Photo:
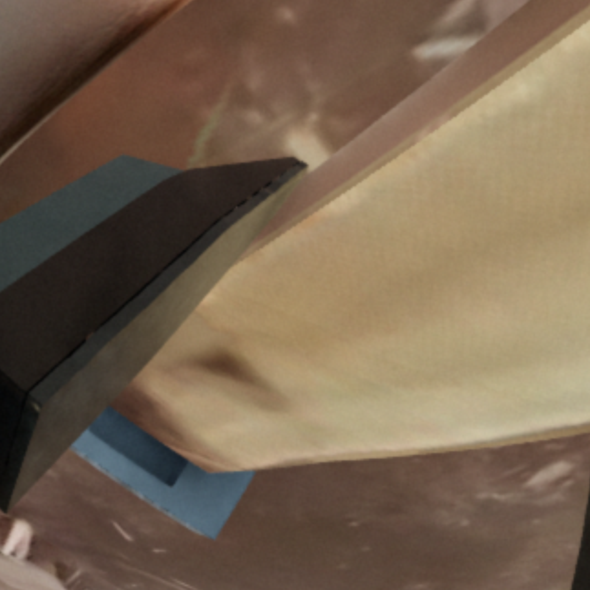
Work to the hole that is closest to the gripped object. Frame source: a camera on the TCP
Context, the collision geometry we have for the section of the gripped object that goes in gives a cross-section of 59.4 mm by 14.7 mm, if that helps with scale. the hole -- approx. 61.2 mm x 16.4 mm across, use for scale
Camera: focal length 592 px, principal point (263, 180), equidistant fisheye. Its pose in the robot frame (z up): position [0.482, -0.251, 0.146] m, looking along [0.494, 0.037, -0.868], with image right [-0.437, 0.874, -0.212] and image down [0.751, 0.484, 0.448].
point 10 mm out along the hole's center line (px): (120, 421)
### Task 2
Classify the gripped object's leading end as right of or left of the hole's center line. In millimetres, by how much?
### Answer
12.3 mm right
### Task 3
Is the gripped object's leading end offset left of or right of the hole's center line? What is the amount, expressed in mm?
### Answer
12.3 mm right
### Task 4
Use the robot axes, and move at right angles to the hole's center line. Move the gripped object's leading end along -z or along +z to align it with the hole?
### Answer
+z
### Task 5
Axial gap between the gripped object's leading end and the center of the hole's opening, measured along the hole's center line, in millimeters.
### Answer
Hard to tell when looking along the axis: about 0 to 20 mm. A look from the side would help.
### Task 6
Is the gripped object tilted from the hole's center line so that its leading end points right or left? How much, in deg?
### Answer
4° left
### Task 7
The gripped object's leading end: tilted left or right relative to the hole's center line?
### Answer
left
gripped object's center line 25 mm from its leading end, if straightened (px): (170, 409)
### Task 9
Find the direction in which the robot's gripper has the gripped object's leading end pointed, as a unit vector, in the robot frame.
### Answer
[0.90, -0.17, -0.39]
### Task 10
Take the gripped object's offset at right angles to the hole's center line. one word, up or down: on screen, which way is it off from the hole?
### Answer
up
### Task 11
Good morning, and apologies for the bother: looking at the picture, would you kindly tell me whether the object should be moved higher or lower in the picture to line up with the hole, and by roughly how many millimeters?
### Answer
Lower, by 4.0 mm
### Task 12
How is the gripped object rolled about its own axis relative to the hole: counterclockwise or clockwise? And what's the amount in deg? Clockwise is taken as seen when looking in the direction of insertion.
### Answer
1° counterclockwise
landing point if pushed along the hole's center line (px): (148, 415)
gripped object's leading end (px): (152, 414)
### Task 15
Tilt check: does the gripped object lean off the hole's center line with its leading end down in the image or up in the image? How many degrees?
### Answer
1° down
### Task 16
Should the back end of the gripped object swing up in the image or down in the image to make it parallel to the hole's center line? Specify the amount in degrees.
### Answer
1° down
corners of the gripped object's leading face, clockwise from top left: (96, 349), (226, 442), (208, 474), (73, 380)
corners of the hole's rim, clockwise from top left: (60, 353), (195, 452), (171, 488), (33, 388)
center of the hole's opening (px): (115, 423)
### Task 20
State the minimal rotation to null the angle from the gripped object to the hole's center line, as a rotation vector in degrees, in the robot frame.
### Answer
[2, 2, 2]
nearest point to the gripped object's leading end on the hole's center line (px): (117, 422)
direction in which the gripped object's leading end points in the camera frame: [-0.46, 0.42, 0.78]
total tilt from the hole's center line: 4°
